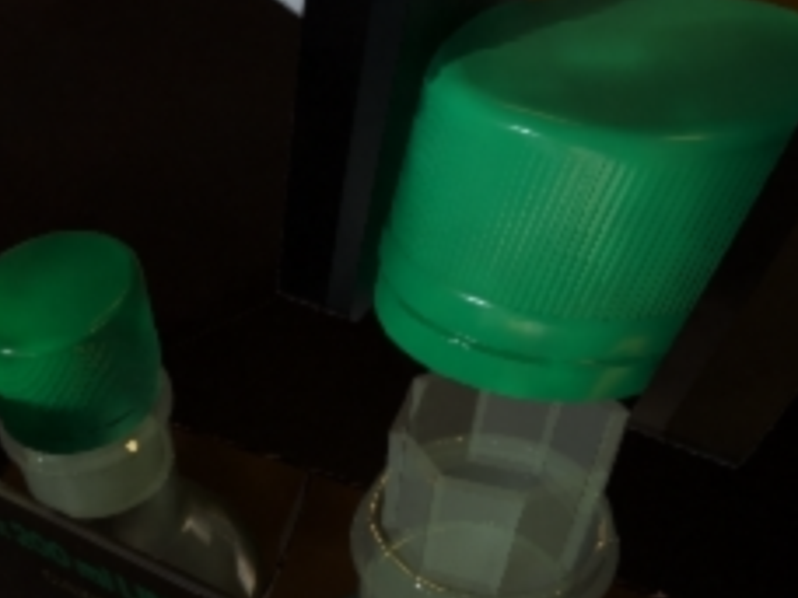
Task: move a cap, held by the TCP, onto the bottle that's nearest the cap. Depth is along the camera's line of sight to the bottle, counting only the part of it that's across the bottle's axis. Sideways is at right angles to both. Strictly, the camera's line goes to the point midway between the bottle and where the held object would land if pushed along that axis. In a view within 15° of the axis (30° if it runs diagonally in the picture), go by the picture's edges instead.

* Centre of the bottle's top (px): x=505, y=422
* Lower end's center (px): x=532, y=306
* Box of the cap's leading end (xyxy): [373, 227, 709, 403]
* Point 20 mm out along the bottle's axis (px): x=546, y=251
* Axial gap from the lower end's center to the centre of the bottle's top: 16.1 mm
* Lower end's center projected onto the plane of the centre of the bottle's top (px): x=501, y=436

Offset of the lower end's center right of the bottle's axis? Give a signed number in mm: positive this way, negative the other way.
0.0

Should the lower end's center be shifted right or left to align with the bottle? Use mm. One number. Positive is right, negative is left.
0.0

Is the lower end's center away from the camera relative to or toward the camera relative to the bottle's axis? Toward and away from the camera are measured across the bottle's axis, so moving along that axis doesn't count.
Toward

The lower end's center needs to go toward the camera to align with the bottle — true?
No

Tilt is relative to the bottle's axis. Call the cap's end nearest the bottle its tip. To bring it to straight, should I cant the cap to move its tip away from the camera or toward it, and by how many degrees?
Tip away from the camera, 8°

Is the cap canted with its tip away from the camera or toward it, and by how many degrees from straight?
Tip toward the camera, 8°

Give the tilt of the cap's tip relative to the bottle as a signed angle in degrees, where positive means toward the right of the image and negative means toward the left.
-7°

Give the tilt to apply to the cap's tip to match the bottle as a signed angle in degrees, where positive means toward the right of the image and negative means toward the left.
+7°
